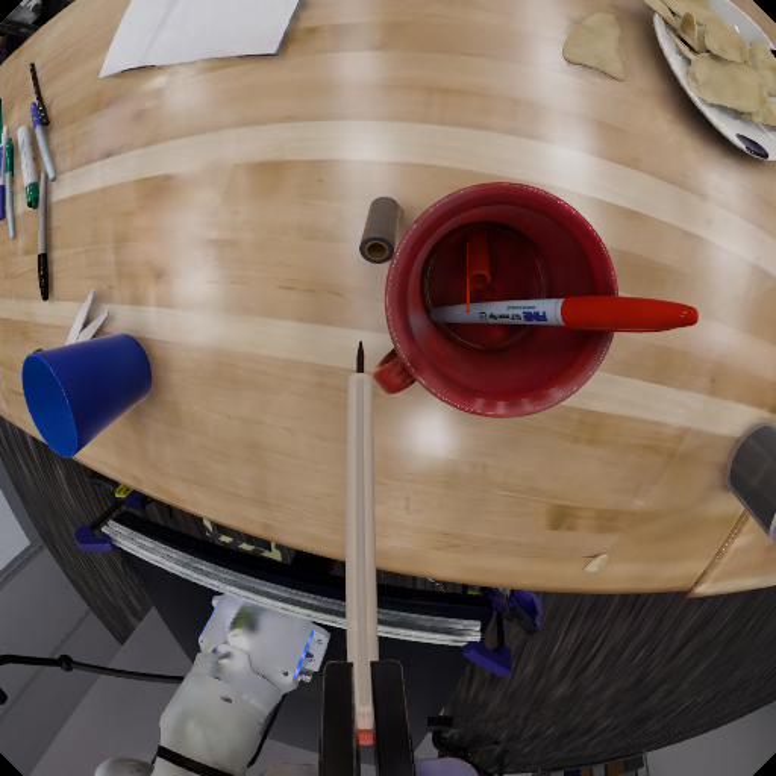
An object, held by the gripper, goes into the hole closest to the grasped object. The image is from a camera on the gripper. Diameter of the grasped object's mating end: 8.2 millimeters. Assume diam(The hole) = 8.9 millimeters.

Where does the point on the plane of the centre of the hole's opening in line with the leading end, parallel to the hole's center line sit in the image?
[377, 247]
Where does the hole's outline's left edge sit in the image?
[367, 248]
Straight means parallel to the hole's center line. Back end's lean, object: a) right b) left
a
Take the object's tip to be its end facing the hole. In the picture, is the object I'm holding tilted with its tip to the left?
Yes
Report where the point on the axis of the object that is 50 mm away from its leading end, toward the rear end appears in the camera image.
[359, 480]
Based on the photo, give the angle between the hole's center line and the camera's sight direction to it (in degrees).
38 degrees
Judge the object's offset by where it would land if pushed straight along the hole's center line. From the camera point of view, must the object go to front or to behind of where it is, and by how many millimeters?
To behind, 2.0 mm
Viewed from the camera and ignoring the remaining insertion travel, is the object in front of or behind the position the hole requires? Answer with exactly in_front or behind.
in_front
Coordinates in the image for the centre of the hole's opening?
[376, 250]
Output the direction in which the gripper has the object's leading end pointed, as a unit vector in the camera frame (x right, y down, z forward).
[-0.03, -0.86, 0.51]
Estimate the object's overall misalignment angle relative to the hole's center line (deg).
7 degrees
